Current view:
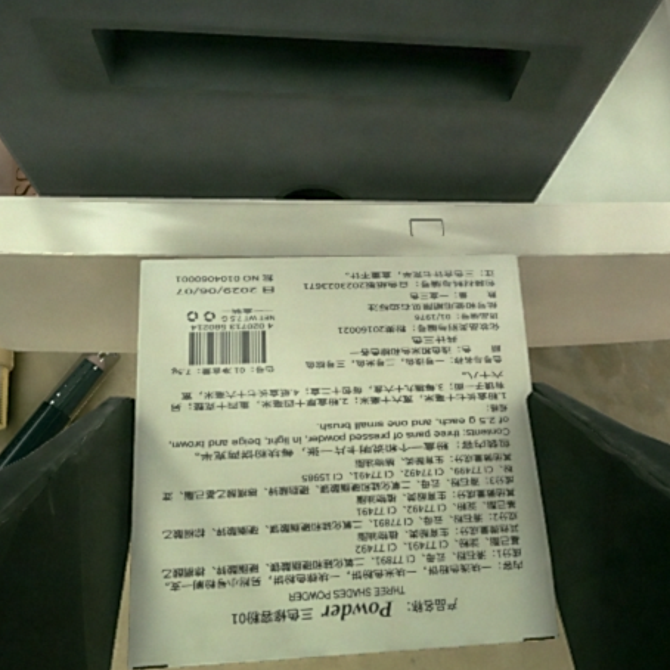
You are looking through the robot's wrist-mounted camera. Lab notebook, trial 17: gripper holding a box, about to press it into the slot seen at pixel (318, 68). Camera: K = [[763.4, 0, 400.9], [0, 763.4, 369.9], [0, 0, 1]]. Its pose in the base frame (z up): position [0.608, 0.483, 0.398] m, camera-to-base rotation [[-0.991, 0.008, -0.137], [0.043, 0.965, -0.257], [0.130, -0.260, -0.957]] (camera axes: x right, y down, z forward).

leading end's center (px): x=333, y=270
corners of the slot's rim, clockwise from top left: x=89, y=27, x=532, y=50, x=509, y=102, x=111, y=85
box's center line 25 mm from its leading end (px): x=338, y=382
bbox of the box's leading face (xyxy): [139, 252, 518, 286]
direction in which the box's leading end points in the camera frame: [-0.06, -0.96, 0.27]
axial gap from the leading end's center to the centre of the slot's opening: 29 mm
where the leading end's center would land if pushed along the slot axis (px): x=330, y=150

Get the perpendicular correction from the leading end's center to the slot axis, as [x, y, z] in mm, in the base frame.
[3.5, 0.0, 28.6]

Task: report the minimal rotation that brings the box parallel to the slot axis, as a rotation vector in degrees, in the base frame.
[-1, 0, -1]

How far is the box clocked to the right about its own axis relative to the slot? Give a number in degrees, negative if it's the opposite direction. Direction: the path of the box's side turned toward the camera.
-2

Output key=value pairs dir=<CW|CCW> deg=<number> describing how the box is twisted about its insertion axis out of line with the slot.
dir=CCW deg=2

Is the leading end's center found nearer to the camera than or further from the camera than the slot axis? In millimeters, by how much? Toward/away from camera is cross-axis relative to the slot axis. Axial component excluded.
29 mm further

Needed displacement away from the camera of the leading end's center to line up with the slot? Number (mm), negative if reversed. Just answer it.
-29

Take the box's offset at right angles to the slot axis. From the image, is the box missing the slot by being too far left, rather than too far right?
No

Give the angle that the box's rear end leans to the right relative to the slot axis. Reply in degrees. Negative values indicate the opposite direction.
1

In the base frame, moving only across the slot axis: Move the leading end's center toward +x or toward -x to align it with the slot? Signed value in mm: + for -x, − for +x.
-3
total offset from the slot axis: 29 mm
